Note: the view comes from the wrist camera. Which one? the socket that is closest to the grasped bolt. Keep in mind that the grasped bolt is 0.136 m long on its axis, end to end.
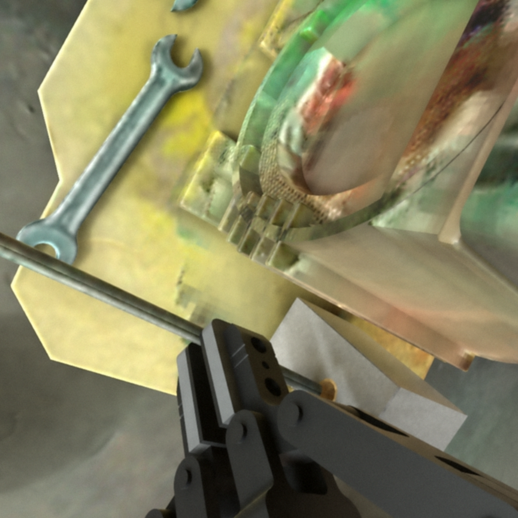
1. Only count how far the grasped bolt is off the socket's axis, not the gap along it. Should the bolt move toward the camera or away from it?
toward
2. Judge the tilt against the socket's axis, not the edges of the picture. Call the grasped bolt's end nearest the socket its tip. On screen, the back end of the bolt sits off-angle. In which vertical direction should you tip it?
Down
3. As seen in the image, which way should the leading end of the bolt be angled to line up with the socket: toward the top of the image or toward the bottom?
top
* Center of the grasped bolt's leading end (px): x=317, y=390
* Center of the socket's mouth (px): x=325, y=393
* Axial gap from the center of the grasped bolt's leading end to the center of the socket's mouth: 0 mm
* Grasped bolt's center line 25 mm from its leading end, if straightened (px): x=271, y=374
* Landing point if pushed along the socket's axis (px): x=317, y=390
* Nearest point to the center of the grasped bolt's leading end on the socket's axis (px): x=325, y=393
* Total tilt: 4 degrees
